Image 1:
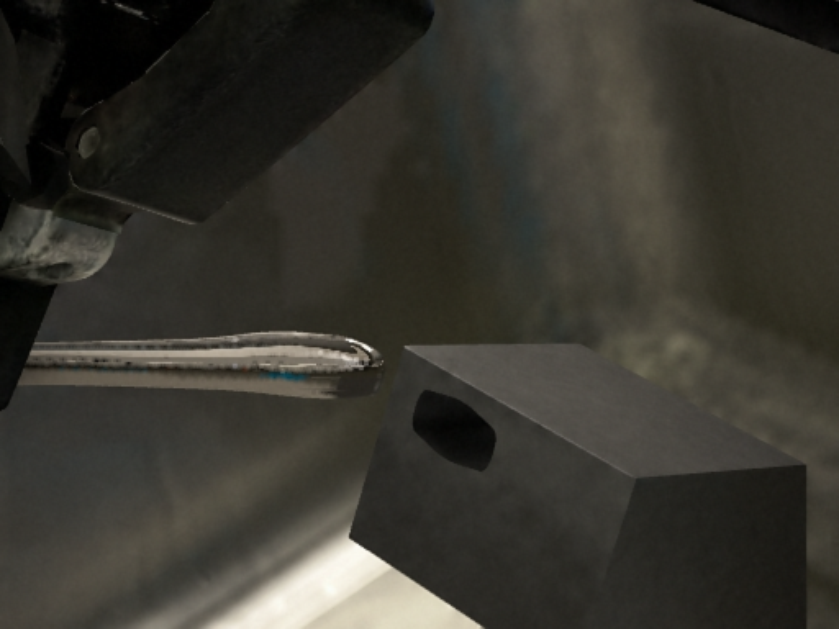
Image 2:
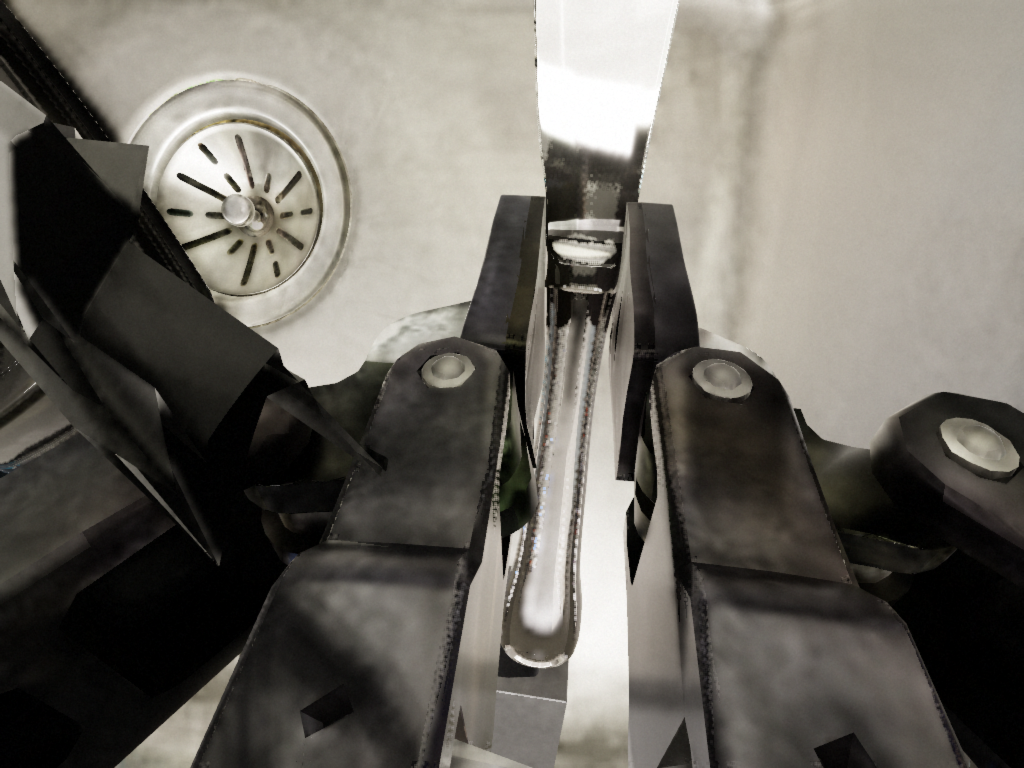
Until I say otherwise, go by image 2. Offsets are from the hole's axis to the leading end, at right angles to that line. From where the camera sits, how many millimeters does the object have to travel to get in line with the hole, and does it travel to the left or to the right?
9.5 mm, to the left
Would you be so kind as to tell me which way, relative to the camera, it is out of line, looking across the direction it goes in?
Toward the camera
